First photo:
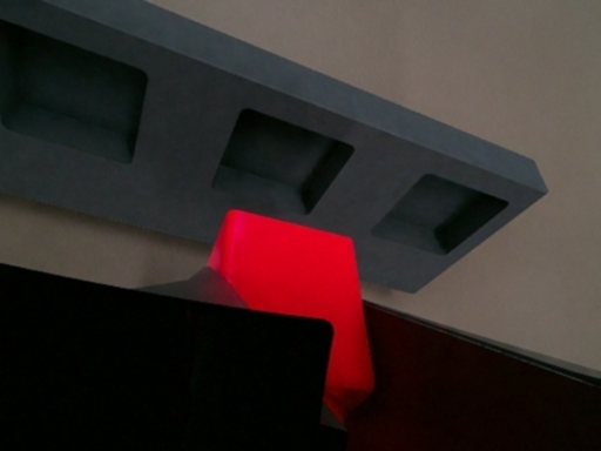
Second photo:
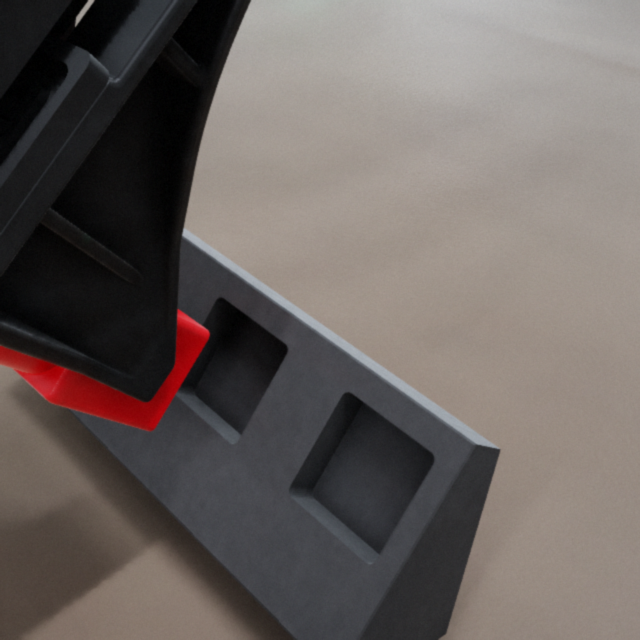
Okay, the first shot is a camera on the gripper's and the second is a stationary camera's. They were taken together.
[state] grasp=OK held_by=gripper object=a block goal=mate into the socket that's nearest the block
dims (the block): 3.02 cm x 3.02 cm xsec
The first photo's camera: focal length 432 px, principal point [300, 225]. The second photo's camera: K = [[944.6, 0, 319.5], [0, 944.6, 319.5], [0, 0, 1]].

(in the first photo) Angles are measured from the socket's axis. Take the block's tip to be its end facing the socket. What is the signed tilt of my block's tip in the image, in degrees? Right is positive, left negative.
-2°
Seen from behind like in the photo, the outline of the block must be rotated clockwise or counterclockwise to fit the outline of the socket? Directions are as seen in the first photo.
clockwise
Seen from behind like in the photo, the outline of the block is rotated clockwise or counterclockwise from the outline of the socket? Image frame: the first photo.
counterclockwise
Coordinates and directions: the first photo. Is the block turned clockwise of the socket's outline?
No.
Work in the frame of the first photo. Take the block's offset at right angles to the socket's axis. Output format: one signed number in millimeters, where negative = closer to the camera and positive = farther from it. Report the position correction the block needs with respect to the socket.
-1.8
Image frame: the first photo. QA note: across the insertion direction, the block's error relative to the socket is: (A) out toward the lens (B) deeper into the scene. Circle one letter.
B
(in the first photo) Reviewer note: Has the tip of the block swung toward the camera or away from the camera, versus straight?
The tip has swung 6° away from the camera.
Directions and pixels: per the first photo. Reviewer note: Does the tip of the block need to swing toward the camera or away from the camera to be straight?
The tip needs to swing 6° toward the camera.
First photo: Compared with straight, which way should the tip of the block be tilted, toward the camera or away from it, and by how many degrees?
Toward the camera, 6°
